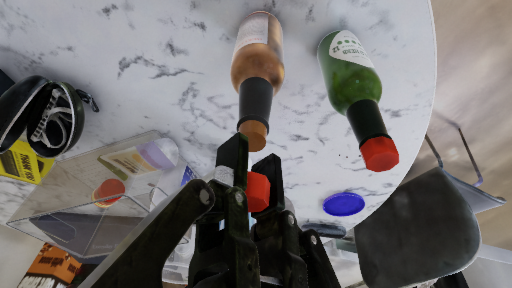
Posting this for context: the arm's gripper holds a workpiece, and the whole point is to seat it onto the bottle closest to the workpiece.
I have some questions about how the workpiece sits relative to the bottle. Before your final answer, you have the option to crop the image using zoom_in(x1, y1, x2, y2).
zoom_in(170, 60, 310, 200)
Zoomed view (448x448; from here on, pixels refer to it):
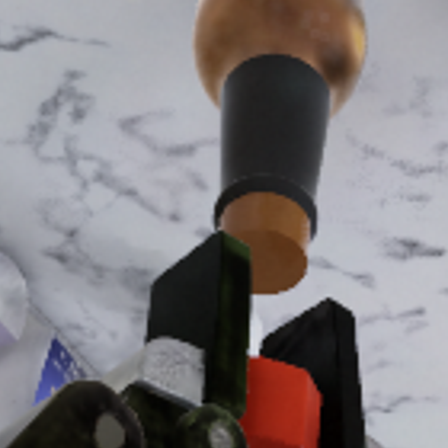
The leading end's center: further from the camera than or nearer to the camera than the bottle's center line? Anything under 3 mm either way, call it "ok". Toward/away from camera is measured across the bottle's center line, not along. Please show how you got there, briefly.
Leading end at [252, 390], bottle at [261, 263]
Gap along the axis ≈ 36.7 mm
Pushed straight on, it lands at [264, 249]
Its miss has a component of 14.2 px nearer to the camera
Scale that way ≈ 3.31 px/mm
Offset = 14.2 / 3.31 = 4.3 mm
Answer: nearer
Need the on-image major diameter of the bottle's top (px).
93 px
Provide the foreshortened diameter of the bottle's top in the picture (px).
66 px
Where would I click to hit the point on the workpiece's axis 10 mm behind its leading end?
[249, 441]
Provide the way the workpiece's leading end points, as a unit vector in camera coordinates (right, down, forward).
[0.04, -0.80, 0.60]
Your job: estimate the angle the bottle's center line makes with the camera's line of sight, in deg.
45 degrees
